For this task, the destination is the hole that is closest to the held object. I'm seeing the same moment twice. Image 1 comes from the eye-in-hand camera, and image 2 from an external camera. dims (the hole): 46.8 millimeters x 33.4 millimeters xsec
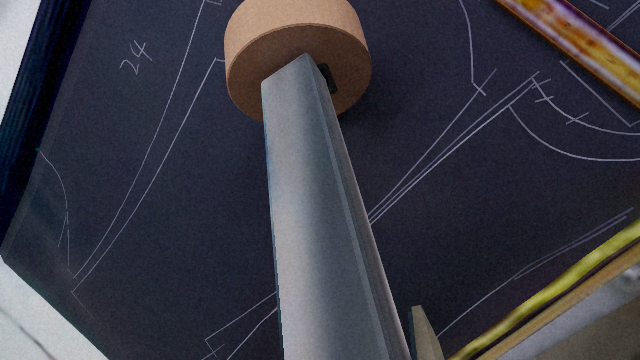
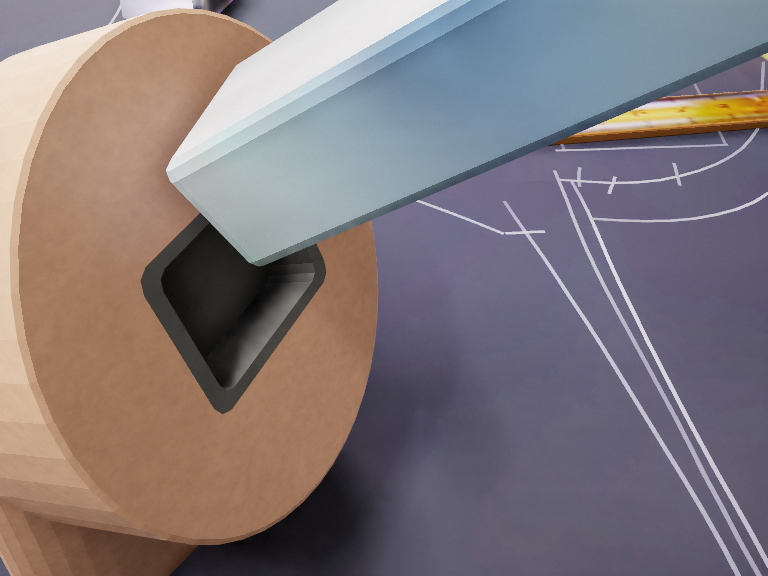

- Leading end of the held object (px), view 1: (293, 80)
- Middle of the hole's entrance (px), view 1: (302, 89)
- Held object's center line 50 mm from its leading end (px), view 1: (302, 128)
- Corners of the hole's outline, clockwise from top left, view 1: (268, 87), (321, 66), (332, 91), (285, 108)
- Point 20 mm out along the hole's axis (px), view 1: (305, 109)
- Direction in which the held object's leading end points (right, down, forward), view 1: [-0.18, -0.83, 0.53]
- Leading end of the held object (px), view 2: (241, 166)
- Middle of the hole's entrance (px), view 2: (247, 275)
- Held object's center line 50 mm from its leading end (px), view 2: (435, 63)
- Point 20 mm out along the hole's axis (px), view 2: (317, 271)
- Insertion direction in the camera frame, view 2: [-0.86, 0.04, 0.51]
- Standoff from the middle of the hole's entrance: 11.7 mm
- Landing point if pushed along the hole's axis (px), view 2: (199, 172)
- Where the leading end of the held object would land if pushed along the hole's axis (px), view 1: (291, 67)
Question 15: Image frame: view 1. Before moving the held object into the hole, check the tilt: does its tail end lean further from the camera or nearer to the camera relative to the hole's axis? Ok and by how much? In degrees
Nearer, 15 deg
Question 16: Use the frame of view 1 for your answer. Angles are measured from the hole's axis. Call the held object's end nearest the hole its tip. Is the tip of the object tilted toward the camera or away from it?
away
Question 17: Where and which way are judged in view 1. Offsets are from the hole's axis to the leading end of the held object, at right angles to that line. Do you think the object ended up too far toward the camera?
Yes
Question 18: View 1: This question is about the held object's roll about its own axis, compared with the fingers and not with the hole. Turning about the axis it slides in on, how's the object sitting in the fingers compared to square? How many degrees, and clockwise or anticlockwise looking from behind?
2 degrees clockwise
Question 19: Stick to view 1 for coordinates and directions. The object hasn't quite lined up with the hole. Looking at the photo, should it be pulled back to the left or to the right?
It should be pulled back to the right.
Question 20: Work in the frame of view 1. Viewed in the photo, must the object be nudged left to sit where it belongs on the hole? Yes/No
No
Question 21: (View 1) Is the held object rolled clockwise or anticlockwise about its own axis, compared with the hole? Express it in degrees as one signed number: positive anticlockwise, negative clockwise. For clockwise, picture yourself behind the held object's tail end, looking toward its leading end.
8
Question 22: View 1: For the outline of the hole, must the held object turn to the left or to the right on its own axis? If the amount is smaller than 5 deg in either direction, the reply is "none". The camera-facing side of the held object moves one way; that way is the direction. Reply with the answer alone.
Right
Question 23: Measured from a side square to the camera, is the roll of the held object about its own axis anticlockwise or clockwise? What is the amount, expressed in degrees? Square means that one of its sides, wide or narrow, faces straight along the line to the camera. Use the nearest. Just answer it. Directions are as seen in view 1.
Anticlockwise, 25 deg
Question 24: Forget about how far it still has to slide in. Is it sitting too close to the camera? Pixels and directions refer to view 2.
Yes
